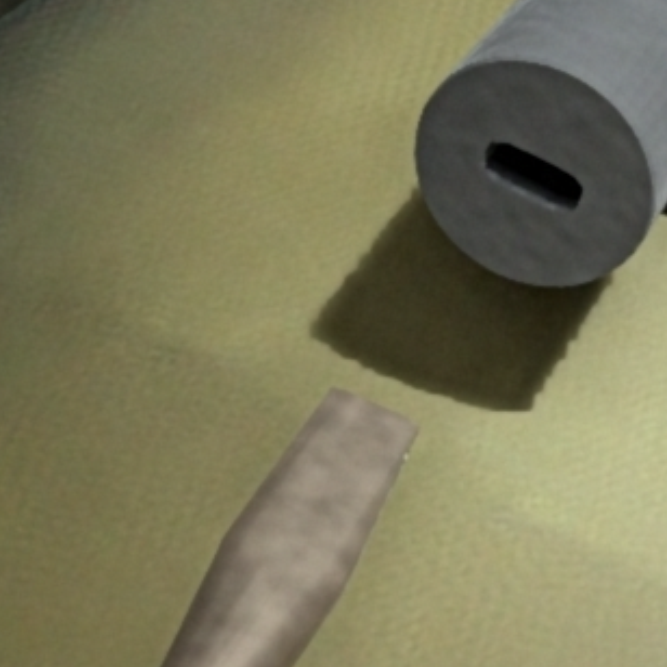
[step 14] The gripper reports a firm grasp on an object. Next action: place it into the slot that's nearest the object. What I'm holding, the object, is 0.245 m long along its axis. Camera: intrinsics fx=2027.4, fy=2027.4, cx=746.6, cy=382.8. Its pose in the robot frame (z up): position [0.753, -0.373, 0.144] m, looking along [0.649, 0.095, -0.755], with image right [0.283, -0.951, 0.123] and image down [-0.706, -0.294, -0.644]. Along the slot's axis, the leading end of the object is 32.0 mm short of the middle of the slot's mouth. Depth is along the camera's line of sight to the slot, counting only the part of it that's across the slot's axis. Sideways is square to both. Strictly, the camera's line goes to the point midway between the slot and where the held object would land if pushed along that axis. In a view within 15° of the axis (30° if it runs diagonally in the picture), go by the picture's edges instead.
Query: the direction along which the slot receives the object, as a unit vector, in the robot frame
[0.97, 0.00, -0.25]
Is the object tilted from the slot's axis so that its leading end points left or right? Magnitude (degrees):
left, 4 degrees
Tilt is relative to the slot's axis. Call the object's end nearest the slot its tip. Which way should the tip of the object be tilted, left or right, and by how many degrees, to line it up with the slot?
Right, 4 degrees
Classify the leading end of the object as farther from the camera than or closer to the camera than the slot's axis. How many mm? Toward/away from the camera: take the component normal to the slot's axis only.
farther, 3 mm
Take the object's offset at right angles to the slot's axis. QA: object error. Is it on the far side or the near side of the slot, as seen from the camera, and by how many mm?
Far side, 3 mm
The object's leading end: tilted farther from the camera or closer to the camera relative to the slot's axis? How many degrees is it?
farther, 3 degrees
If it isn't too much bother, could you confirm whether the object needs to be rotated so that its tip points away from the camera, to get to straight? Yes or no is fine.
No
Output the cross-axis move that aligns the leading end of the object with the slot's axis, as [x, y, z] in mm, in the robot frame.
[0.7, -0.2, 2.6]
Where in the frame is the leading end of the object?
[373, 411]
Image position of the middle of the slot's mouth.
[532, 177]
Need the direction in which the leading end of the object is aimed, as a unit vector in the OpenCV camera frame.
[0.17, -0.53, 0.83]
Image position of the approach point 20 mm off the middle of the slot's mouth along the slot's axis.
[443, 296]
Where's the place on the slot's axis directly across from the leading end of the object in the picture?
[379, 381]
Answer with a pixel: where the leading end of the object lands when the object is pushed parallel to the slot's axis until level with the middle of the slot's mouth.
[525, 204]
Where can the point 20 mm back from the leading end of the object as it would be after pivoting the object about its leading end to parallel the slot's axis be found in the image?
[247, 584]
